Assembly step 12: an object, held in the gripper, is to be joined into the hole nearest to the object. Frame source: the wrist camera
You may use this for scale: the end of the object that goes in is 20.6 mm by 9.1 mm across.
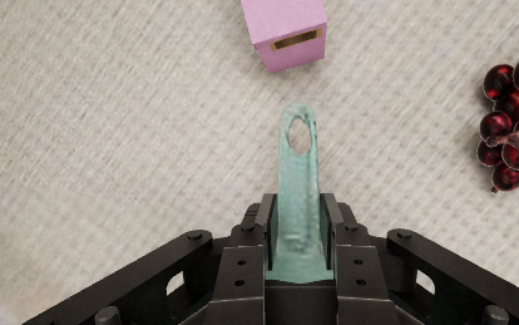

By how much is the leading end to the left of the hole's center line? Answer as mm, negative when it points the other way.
7.1
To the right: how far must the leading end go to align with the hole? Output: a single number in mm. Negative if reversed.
7.1
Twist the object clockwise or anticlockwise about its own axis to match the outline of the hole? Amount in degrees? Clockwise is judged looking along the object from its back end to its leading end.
anticlockwise, 4°
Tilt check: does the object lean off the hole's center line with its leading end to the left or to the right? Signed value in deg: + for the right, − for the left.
14
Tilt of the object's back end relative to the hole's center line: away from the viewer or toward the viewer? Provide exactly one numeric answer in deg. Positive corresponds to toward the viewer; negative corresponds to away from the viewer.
1
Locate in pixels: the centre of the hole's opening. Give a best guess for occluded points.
(295, 39)
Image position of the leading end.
(297, 103)
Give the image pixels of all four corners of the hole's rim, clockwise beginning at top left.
(273, 42), (316, 29), (316, 37), (276, 49)
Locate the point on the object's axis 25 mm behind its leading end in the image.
(298, 152)
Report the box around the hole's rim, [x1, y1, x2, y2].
[273, 29, 316, 49]
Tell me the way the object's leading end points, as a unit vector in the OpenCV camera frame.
[-0.01, -1.00, -0.04]
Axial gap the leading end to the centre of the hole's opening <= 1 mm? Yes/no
no
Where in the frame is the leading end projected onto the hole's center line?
(311, 99)
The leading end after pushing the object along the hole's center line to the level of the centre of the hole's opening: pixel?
(282, 45)
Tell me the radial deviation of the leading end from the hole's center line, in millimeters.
7.3 mm
